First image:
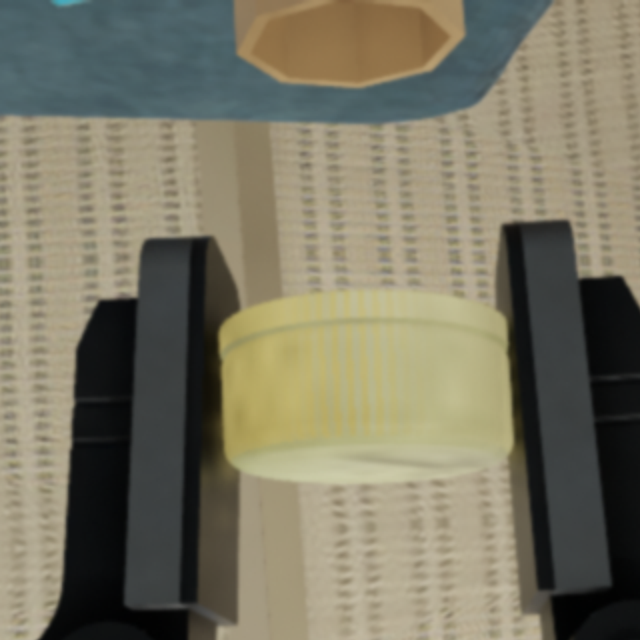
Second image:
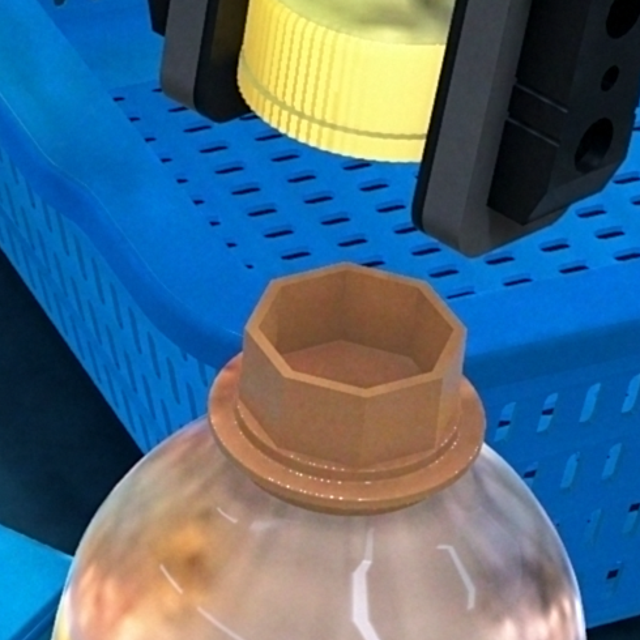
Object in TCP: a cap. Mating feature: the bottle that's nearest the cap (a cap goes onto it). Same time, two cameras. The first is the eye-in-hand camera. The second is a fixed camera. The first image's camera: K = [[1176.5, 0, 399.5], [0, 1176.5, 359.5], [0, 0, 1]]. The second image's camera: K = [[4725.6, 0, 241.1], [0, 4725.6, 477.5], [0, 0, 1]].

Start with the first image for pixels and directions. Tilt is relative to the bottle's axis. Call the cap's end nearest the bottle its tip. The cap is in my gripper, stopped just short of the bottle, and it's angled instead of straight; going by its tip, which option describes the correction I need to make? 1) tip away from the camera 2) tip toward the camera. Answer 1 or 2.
2
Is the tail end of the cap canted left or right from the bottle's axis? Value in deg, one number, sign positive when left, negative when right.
2
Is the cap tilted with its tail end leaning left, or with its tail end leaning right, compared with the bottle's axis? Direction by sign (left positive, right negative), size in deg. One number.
2
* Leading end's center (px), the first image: (364, 331)
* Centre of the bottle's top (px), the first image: (350, 45)
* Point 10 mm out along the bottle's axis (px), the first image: (355, 132)
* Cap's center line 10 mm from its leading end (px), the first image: (367, 424)
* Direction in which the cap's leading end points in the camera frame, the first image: [-0.03, -0.97, 0.24]
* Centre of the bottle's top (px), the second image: (356, 327)
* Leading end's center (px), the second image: (376, 92)
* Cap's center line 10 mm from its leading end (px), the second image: (387, 11)
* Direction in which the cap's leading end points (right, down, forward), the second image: [-0.10, 0.83, 0.55]
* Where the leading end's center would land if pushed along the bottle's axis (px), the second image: (354, 327)
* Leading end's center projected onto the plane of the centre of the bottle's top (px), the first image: (348, 45)
